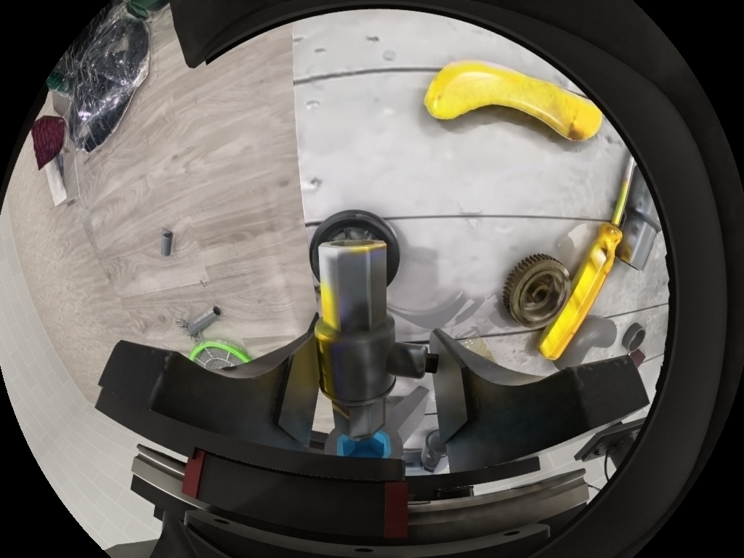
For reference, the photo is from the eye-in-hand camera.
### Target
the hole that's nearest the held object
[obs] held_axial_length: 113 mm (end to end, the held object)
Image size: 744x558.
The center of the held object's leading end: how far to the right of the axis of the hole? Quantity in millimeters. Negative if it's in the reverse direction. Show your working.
Leading end at (360, 428), hole at (363, 446)
Gap along the axis ≈ 27.1 mm
Pushed straight in, it lands at (361, 449)
Its miss has a component of 2.6 px left
Scale that way ≈ 1.43 px/mm
Offset = 2.6 / 1.43 = 1.8 mm
Answer: -1.8
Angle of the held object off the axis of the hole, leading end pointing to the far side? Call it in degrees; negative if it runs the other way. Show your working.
If it were straight, the held object would be seen about 35° from end-on
It's seen about 44° from end-on
Its back end leans 44 - 35 = 9° to the far side, so its leading end points to the near side
Answer: -9
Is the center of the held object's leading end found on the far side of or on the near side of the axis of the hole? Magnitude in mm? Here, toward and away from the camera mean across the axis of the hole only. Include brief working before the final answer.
Leading end at (360, 428), hole at (363, 446)
Gap along the axis ≈ 27.1 mm
Pushed straight in, it lands at (361, 449)
Its miss has a component of 3.3 px to the near side
Scale that way ≈ 1.14 px/mm
Offset = 3.3 / 1.14 = 2.9 mm
Answer: Near side, 2.9 mm
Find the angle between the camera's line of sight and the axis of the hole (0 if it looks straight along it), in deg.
31°
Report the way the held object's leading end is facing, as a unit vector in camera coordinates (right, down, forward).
[0.01, 0.97, 0.23]
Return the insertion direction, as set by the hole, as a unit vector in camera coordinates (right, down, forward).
[-0.01, 0.93, 0.38]
